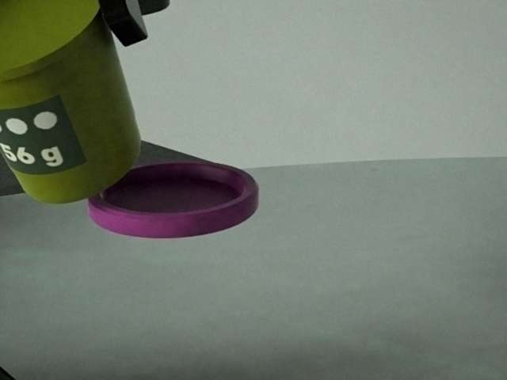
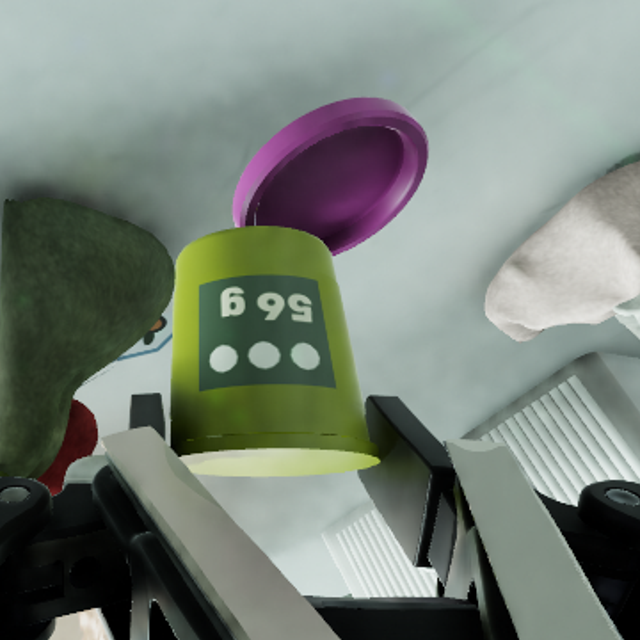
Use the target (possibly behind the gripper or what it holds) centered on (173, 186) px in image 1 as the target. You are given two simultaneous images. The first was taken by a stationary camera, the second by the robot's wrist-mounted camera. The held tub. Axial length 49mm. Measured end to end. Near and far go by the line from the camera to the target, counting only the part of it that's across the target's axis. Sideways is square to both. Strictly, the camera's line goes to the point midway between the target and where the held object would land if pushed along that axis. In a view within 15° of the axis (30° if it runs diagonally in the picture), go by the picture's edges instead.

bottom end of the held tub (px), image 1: [82, 162]
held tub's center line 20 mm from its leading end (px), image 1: [56, 108]
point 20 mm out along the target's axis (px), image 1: [170, 121]
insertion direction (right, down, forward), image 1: [0.03, 0.94, 0.34]
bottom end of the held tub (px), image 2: [252, 258]
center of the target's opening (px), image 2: [335, 197]
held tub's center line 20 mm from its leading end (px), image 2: [255, 337]
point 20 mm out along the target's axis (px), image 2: [372, 255]
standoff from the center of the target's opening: 9.6 mm
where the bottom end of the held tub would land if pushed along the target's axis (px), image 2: [238, 230]
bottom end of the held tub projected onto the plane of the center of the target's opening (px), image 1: [84, 194]
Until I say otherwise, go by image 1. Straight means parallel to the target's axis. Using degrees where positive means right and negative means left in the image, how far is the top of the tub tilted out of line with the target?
-17.6°
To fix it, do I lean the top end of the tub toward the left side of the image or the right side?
Right side
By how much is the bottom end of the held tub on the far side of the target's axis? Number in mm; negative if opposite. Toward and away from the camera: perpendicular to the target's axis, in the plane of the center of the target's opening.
-1.8
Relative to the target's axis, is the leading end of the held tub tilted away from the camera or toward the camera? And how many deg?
16.5° away
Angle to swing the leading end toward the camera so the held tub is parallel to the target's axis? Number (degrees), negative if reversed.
16.5
